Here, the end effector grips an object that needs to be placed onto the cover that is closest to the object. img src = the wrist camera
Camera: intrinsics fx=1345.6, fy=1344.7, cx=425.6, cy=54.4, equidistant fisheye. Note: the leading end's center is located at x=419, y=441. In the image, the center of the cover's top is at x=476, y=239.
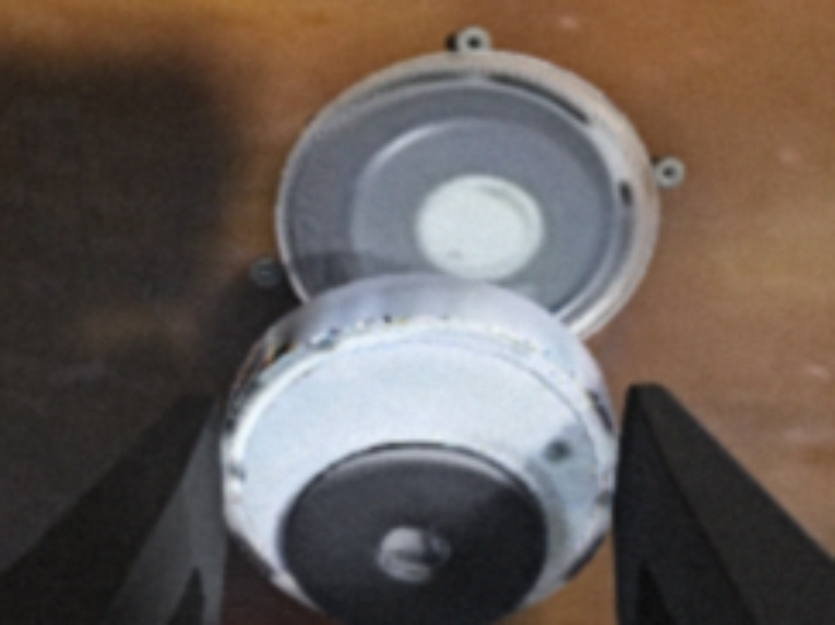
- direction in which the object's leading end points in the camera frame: [0.00, -0.34, 0.94]
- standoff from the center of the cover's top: 33 mm
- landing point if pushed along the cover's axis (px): x=427, y=258
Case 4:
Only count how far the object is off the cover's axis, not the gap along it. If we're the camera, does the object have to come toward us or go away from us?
toward us
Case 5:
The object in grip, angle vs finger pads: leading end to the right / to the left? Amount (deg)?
left, 0.2°
